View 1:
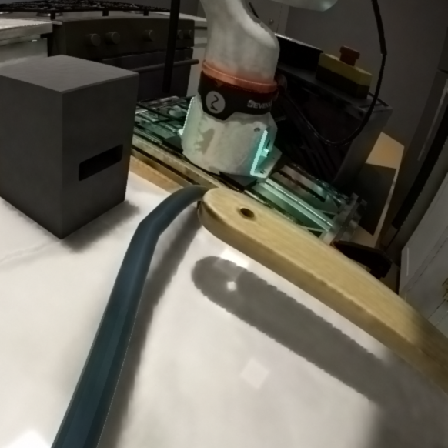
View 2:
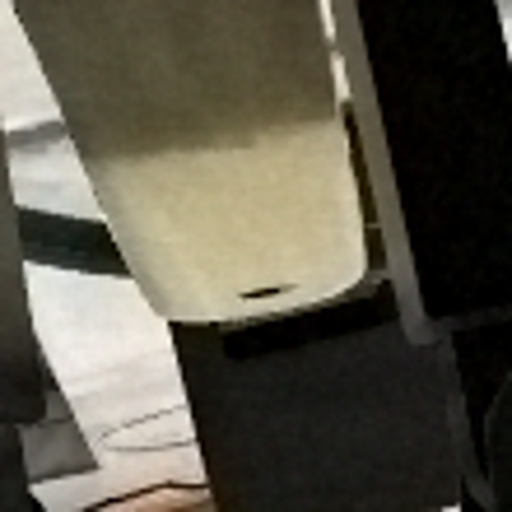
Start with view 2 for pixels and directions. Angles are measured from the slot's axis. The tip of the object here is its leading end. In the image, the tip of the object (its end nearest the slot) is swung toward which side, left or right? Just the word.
right
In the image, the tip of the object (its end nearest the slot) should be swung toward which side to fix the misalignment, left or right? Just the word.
left
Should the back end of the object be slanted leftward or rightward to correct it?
It should be slanted rightward.
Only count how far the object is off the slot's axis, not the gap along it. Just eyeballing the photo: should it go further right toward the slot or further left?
It should go further right.
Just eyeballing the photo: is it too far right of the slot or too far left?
It's too far left.
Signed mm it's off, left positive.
8.9 mm
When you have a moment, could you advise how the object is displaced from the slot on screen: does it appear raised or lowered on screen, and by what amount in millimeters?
Lowered, 2.6 mm
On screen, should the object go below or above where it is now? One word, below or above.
above
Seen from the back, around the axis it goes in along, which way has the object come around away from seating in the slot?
Clockwise
